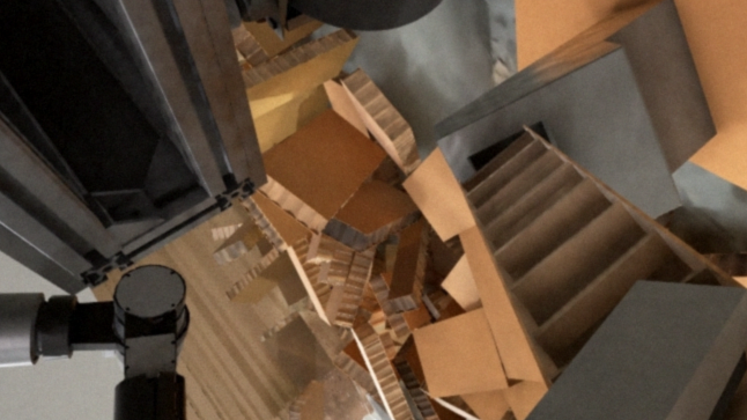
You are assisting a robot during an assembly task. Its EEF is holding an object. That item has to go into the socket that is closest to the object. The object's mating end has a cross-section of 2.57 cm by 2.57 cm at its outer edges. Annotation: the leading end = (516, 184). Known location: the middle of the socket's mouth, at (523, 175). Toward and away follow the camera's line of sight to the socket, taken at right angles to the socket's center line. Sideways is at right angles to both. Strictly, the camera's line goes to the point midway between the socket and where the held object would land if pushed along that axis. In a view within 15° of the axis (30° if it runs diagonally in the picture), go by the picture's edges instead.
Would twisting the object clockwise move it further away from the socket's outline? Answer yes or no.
No
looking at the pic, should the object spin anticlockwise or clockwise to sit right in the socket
clockwise
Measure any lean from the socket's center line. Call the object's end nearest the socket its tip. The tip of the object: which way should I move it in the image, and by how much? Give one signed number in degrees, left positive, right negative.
-4°
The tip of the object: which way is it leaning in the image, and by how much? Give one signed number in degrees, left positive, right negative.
4°
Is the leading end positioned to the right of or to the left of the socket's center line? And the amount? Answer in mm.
left, 3 mm
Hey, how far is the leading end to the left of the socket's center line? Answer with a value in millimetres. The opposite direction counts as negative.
3
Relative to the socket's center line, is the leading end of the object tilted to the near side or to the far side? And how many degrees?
far side, 1°
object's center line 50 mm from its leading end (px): (564, 244)
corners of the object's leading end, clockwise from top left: (456, 179), (524, 124), (573, 187), (508, 240)
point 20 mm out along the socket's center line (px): (535, 196)
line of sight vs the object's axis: 20°
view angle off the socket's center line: 20°
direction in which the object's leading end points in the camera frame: [-0.16, -0.29, 0.94]
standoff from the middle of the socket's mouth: 5 mm
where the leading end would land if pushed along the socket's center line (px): (513, 179)
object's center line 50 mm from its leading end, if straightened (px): (551, 253)
